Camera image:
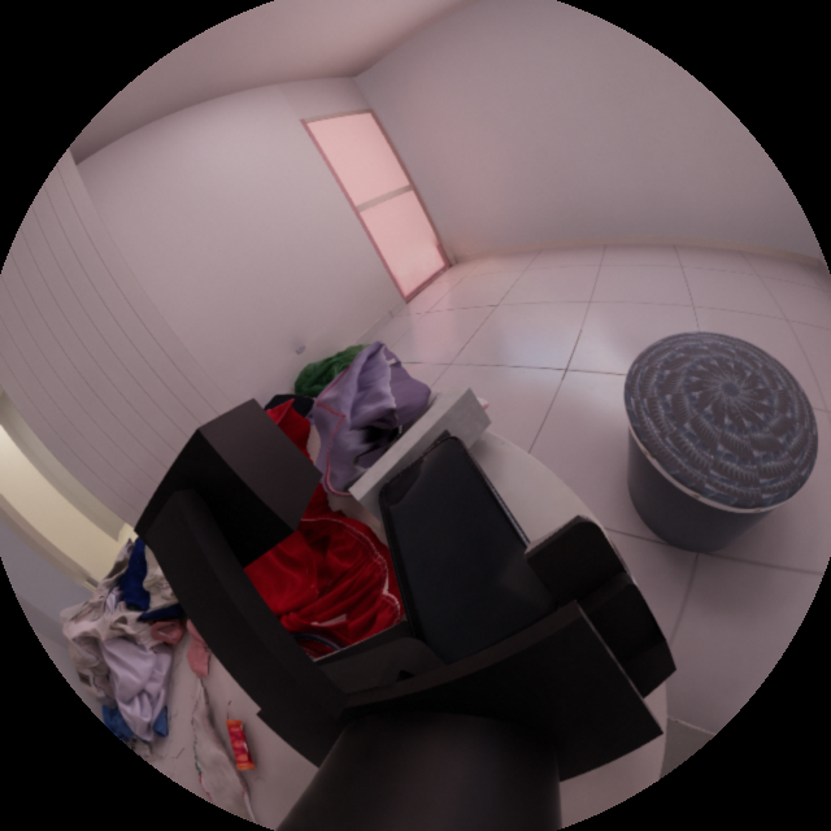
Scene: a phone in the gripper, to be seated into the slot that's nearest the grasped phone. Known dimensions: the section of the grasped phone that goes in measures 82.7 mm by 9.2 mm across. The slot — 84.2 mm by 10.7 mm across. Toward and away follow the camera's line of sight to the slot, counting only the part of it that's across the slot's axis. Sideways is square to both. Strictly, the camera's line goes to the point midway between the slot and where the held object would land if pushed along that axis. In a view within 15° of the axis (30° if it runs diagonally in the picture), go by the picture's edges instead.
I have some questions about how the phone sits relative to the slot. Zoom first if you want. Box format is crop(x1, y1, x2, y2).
crop(270, 340, 680, 750)
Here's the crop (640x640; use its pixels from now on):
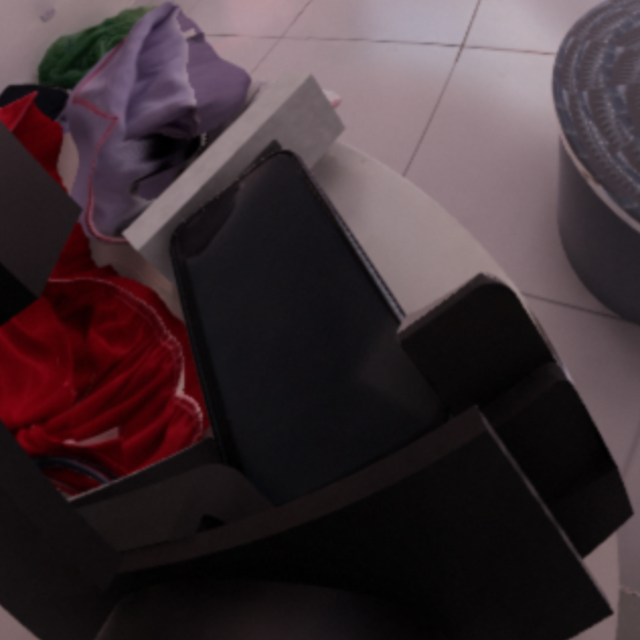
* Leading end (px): (227, 191)
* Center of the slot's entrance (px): (230, 196)
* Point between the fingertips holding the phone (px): (314, 399)
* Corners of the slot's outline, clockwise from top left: (275, 137), (284, 150), (183, 256), (171, 244)
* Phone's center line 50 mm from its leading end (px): (255, 258)
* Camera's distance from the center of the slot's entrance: 26.2 cm
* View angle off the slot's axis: 32 degrees
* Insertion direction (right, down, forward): [-0.46, -0.09, 0.88]
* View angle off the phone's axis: 40 degrees
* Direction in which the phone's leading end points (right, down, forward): [-0.24, -0.47, 0.85]
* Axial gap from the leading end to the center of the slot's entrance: 13.2 mm
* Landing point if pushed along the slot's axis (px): (216, 186)
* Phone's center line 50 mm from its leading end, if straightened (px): (282, 217)

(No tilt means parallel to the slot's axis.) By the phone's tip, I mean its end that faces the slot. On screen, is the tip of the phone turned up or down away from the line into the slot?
up

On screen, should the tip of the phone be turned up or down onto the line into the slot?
down

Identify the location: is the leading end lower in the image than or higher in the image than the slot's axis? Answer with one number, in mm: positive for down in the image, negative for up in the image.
-1.7

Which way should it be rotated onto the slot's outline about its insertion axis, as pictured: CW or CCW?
CW

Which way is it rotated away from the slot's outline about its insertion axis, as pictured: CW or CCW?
CCW

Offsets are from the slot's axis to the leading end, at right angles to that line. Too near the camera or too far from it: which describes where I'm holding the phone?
Too near the camera.
